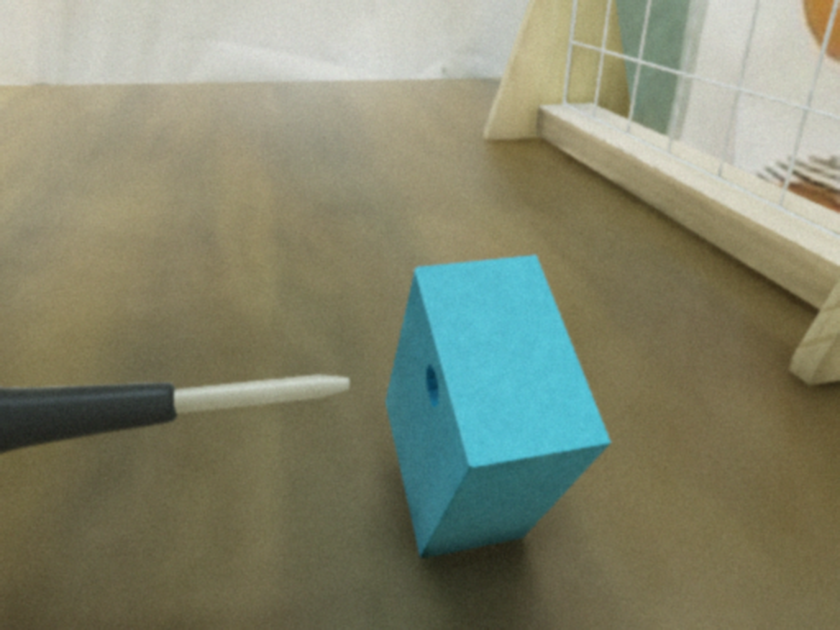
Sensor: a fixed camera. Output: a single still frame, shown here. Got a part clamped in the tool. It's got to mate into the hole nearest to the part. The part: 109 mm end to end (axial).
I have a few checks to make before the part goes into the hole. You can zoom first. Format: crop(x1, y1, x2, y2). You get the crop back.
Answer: crop(220, 200, 500, 480)
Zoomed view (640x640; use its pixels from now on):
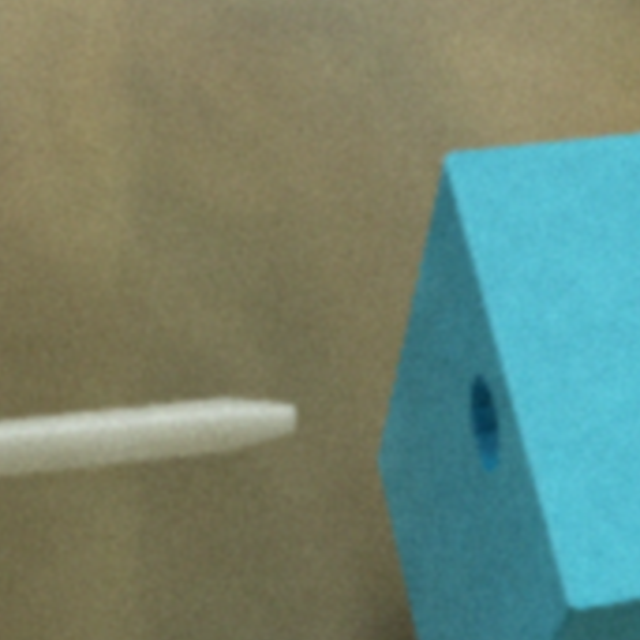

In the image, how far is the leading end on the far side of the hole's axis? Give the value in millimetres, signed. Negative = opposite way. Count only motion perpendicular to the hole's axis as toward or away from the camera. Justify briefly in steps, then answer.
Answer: Leading end at (294, 417), hole at (484, 423)
Gap along the axis ≈ 16.9 mm
Pushed straight in, it lands at (475, 392)
Its miss has a component of 4.7 px further from the camera
Scale that way ≈ 2.64 px/mm
Offset = 4.7 / 2.64 = 1.8 mm
So: 1.8

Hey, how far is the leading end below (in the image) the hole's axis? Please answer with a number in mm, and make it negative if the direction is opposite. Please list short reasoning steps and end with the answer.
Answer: Leading end at (294, 417), hole at (484, 423)
Gap along the axis ≈ 16.9 mm
Pushed straight in, it lands at (475, 392)
Its miss has a component of 32.2 px toward the top of the picture
Scale that way ≈ 10.92 px/mm
Offset = 32.2 / 10.92 = 2.9 mm
So: -2.9
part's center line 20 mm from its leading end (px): (67, 441)
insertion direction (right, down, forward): [0.96, -0.11, 0.24]
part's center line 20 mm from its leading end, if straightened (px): (67, 449)
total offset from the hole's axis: 3.4 mm
